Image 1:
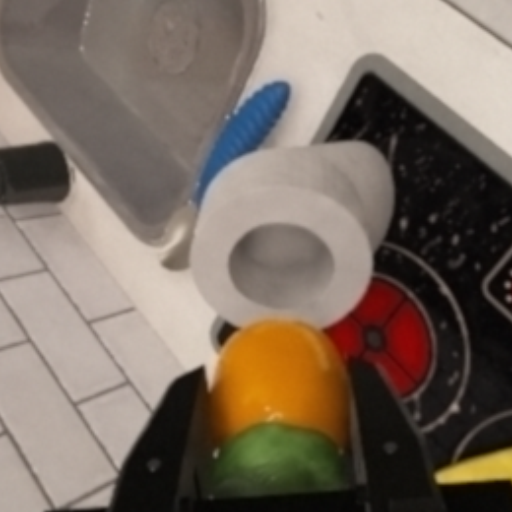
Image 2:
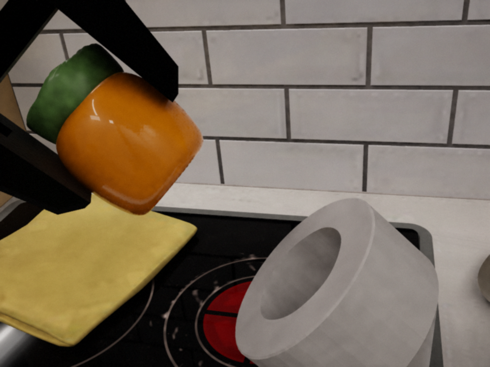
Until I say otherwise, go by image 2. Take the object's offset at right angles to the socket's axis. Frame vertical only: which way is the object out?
Toward the bottom

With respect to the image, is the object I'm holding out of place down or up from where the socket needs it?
down

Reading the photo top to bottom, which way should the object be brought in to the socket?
Toward the top

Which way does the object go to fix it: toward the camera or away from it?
Away from the camera, 9.6 mm.

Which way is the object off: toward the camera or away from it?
Toward the camera, 9.6 mm.

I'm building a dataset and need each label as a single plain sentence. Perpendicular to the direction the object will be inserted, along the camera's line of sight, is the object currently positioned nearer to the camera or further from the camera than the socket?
It is positioned nearer to the camera.

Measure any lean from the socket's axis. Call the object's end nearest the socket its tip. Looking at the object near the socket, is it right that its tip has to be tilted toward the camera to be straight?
No

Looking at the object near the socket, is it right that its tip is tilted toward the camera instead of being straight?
Yes

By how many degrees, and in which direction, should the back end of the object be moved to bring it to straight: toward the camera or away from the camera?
8°, toward the camera
